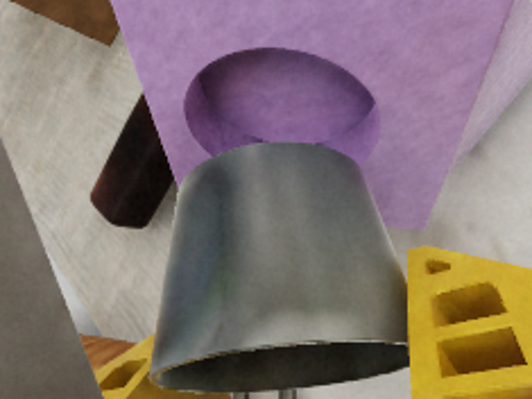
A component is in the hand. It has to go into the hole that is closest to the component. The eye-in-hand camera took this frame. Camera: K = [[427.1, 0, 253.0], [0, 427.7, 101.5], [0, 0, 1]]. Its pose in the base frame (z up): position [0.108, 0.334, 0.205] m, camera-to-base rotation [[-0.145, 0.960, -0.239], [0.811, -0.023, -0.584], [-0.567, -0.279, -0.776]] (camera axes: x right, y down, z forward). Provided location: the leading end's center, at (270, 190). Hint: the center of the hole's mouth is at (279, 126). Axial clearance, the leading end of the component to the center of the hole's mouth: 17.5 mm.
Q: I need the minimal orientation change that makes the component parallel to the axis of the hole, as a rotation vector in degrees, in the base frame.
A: [7, -10, -8]
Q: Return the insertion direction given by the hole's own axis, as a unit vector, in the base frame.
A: [-0.86, -0.25, -0.44]
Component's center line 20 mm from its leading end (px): (278, 261)
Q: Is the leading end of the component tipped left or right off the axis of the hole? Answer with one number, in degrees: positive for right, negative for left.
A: -14
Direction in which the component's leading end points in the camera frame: [-0.07, -0.76, 0.64]
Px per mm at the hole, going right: 3.4
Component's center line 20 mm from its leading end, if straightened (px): (259, 258)
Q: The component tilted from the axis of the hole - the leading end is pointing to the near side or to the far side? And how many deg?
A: 4° to the near side
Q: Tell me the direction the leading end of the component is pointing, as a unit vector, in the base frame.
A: [-0.88, -0.42, -0.25]
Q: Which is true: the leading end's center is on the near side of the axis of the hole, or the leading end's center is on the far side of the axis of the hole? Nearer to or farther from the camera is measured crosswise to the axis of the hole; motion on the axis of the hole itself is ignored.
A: Far side
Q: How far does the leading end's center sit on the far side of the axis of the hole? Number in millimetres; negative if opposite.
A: 7.4
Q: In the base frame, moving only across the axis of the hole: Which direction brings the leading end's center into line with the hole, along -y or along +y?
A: +y
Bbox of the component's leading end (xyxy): [178, 136, 362, 228]
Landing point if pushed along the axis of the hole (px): (278, 142)
